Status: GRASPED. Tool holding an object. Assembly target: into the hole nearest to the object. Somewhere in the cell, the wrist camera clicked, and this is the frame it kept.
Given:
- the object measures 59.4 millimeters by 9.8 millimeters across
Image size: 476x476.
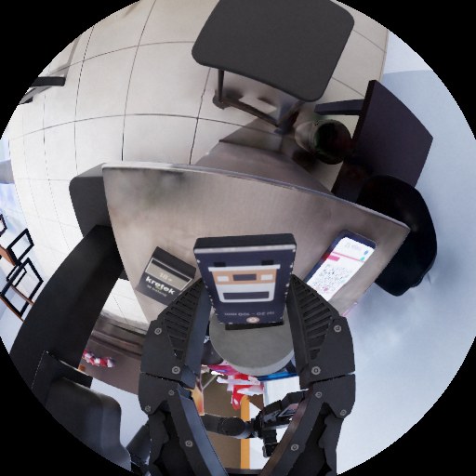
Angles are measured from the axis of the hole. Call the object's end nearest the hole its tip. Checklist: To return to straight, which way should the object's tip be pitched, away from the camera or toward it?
The tip should be pitched 2° toward the camera.

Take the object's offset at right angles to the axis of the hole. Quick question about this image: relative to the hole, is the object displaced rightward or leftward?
It's displaced leftward.

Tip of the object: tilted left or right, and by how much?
Left by 5°

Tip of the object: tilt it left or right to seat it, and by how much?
Right by 5°

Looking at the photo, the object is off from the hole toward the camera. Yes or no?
Yes
